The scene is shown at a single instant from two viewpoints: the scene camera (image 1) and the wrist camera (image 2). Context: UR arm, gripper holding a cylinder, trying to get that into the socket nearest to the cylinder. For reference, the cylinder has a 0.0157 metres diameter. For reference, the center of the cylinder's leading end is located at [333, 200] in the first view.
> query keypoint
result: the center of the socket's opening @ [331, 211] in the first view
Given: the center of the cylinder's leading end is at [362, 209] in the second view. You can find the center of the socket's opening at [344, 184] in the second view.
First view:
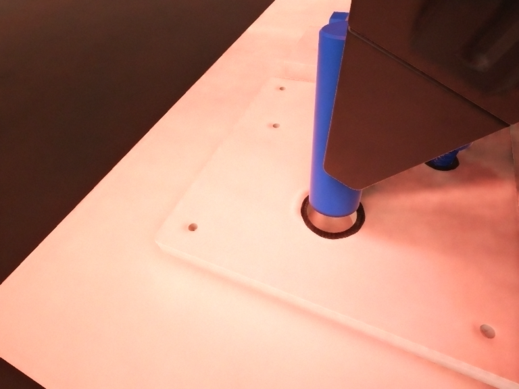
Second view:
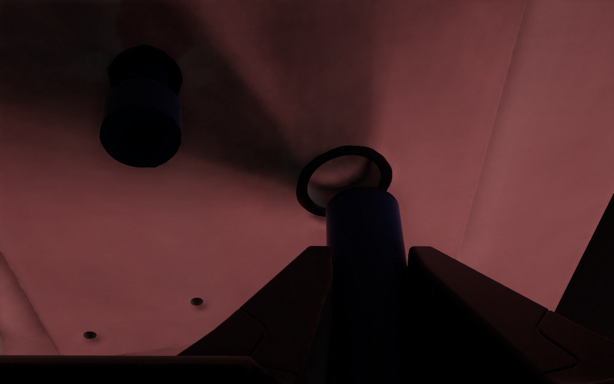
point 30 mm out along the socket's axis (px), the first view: [343, 147]
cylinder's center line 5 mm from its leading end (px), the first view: [335, 189]
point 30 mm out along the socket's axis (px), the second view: [378, 290]
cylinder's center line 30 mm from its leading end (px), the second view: [372, 334]
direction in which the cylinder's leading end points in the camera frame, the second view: [0.01, -0.73, 0.69]
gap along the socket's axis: 8.7 mm
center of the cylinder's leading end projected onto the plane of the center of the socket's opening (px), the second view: [353, 182]
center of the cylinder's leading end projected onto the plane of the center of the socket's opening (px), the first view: [330, 215]
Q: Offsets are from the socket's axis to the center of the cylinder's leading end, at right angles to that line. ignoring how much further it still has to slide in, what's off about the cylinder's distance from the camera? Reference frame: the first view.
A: it's too close
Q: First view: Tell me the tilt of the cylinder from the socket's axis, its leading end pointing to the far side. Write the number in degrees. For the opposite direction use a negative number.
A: -10
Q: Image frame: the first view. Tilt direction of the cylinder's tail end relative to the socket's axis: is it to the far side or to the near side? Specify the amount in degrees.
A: far side, 10°
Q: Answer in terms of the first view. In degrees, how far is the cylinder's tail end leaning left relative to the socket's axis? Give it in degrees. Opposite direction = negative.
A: 2
